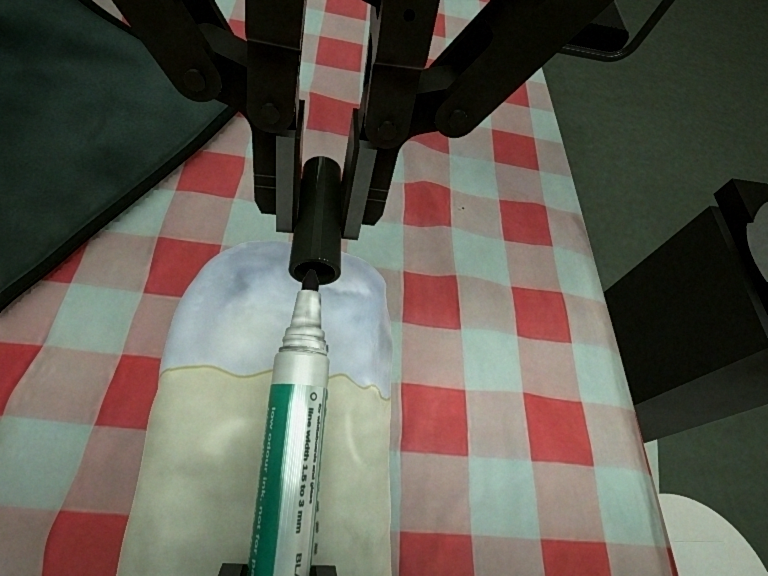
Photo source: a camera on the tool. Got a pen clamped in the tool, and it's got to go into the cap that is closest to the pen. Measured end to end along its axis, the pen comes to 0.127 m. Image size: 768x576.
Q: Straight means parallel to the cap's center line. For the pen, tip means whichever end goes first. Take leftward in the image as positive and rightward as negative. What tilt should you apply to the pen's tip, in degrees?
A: 2°
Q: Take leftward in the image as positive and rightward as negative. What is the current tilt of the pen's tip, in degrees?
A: -2°
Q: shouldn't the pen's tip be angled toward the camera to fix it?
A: no
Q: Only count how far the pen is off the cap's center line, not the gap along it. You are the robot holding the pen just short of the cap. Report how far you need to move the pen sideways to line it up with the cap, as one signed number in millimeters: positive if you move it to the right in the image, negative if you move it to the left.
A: +1 mm
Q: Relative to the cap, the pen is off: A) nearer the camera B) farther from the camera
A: A
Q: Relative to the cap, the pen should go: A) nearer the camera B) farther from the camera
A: B
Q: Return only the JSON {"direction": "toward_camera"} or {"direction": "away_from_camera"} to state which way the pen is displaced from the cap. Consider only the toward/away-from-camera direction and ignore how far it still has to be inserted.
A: {"direction": "toward_camera"}
